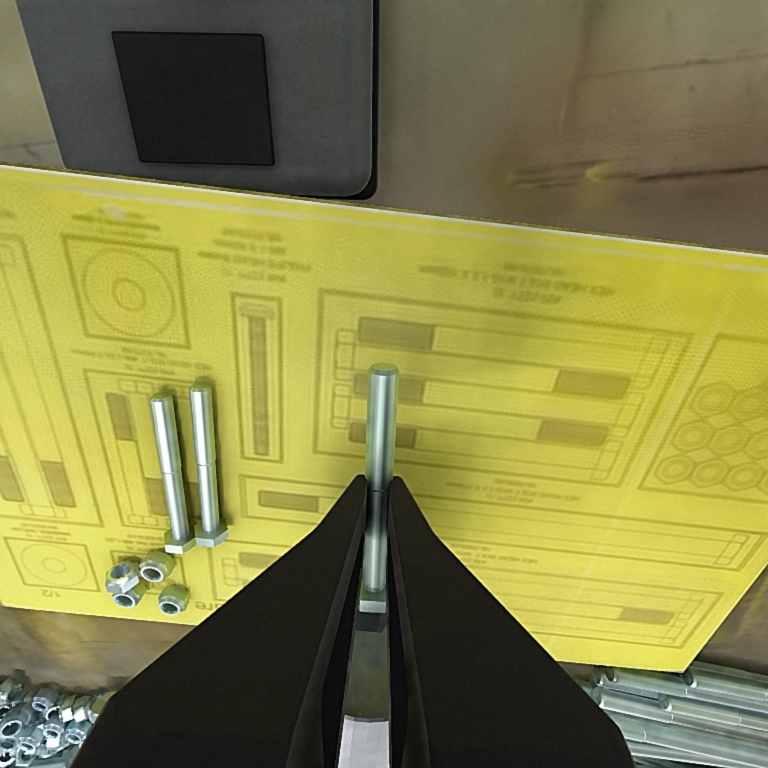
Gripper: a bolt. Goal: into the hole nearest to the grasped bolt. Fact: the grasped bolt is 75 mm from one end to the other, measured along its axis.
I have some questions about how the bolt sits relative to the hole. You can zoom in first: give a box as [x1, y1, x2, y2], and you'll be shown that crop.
[330, 440, 550, 660]
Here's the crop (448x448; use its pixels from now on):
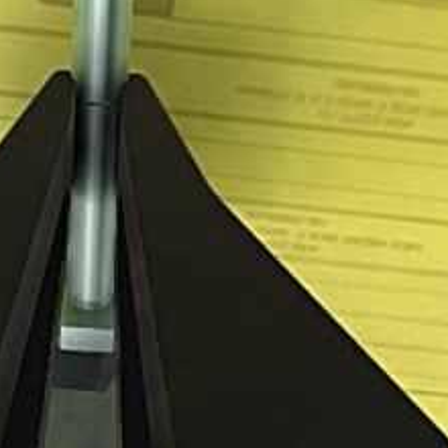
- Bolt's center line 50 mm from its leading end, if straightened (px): x=122, y=55
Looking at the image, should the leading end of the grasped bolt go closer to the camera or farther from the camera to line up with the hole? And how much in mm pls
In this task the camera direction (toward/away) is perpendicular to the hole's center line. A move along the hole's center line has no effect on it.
0 mm
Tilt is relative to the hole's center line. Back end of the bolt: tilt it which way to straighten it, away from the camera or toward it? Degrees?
Toward the camera, 5°
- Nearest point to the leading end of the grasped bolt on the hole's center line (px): x=84, y=317
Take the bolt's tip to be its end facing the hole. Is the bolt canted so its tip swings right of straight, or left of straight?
Right
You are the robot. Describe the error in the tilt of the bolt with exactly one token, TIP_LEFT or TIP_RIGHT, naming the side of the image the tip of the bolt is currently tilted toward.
TIP_RIGHT
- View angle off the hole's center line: 34°
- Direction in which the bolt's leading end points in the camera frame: [-0.04, 0.93, 0.37]
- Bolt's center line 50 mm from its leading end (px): x=101, y=34
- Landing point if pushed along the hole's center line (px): x=85, y=343
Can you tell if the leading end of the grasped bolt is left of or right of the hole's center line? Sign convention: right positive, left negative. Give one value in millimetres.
1
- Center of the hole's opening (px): x=81, y=345
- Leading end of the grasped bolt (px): x=88, y=316
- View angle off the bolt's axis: 40°
